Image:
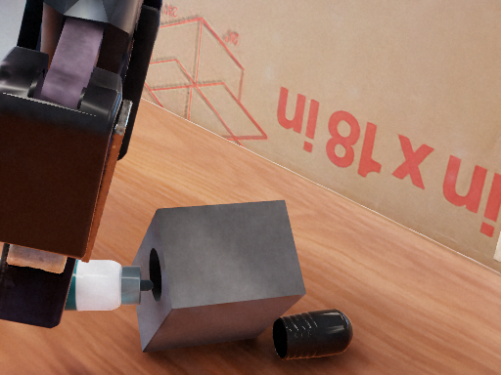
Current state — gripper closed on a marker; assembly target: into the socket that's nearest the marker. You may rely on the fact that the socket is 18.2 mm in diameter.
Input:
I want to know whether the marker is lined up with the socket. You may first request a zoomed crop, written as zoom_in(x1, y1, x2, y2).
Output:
zoom_in(50, 220, 190, 360)
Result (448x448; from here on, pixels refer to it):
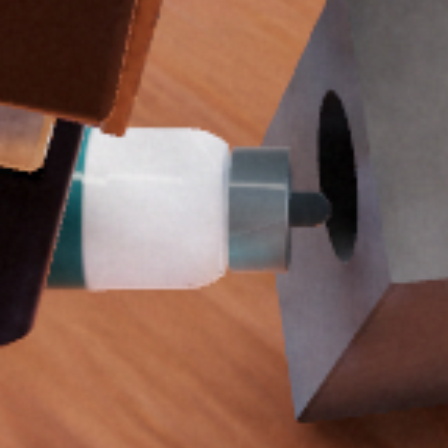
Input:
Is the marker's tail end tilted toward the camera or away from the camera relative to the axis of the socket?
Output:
Away
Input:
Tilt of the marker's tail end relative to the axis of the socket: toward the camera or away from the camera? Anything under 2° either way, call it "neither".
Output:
Away
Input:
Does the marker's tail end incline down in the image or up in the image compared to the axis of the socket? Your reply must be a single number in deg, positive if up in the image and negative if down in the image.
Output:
+6
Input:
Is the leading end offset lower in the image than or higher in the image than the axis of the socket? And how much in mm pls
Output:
3 mm lower
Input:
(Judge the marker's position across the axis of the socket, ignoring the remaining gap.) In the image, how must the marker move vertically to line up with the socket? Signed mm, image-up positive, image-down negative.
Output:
+3 mm
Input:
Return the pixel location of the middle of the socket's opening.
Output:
[337, 176]
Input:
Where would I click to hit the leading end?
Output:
[330, 209]
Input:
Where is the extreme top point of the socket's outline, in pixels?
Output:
[329, 89]
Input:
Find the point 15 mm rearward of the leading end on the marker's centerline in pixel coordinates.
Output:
[184, 208]
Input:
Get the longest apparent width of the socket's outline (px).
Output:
174
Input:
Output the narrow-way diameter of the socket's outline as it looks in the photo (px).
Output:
37
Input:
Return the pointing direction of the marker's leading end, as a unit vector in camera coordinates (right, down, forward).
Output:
[1.00, 0.01, 0.08]
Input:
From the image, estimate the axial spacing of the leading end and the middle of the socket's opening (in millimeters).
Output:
1
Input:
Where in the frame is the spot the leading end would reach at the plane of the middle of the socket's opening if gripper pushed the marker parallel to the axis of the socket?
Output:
[343, 208]
